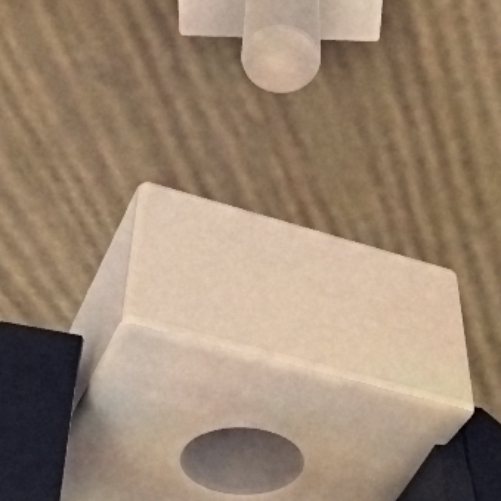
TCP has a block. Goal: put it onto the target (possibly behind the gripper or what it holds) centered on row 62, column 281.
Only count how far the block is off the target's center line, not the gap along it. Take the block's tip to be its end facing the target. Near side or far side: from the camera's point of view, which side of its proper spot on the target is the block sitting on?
Far side

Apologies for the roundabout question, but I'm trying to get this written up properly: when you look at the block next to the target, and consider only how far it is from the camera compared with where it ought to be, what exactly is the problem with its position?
It's too far from the camera

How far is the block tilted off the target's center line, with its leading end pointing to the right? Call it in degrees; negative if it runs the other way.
-1

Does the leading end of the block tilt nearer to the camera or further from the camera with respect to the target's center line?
nearer
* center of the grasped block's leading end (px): (245, 321)
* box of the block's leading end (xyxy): [49, 174, 464, 436]
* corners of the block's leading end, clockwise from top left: (137, 174), (464, 267), (330, 436), (49, 370)
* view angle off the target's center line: 29°
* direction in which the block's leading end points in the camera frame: [0.01, -0.70, 0.72]
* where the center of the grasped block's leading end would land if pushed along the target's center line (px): (257, 118)
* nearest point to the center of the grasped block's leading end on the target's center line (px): (276, 257)
